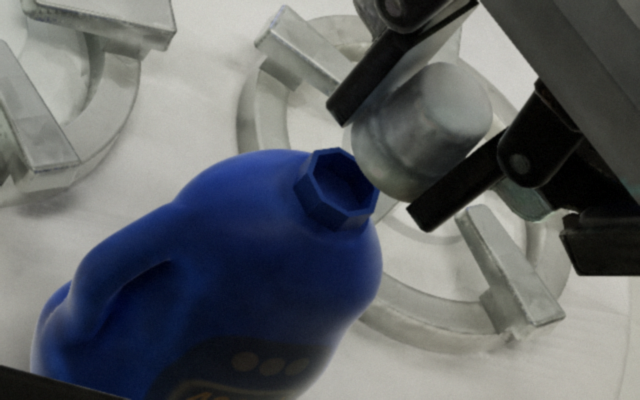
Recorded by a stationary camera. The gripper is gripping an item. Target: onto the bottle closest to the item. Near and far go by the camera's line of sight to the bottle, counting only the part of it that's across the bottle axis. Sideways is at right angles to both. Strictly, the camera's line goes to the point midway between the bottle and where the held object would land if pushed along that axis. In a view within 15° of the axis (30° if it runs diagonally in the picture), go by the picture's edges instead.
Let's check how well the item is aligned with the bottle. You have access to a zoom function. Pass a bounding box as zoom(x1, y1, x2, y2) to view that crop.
zoom(190, 0, 510, 320)
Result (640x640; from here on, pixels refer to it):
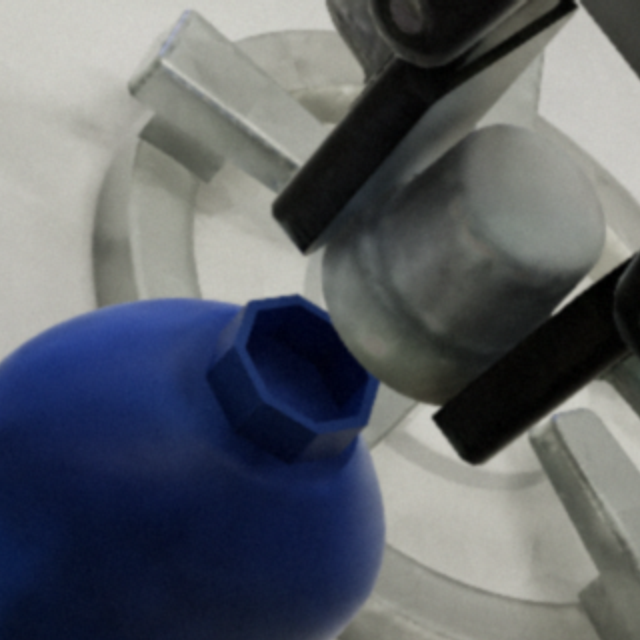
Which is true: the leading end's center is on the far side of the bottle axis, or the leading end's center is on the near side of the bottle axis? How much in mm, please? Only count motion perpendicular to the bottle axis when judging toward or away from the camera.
Near side, 5.8 mm
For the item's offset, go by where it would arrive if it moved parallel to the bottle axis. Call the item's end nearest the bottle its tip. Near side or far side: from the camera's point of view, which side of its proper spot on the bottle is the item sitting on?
Near side
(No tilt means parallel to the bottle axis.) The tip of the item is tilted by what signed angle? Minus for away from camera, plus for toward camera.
-6.2°
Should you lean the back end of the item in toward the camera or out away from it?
away
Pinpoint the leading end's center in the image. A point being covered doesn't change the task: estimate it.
(416, 309)
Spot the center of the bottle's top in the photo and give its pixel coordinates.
(308, 362)
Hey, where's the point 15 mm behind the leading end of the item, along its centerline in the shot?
(489, 240)
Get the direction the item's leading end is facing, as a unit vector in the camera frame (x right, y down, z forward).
[-0.47, 0.46, 0.75]
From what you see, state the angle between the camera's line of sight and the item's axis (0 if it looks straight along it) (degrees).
44.7 degrees
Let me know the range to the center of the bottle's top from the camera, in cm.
36.0 cm
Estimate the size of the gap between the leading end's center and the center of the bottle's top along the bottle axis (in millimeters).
21.4 mm
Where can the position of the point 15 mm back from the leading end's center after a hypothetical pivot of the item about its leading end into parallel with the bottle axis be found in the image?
(493, 230)
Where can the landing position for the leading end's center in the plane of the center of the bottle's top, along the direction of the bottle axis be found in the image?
(314, 414)
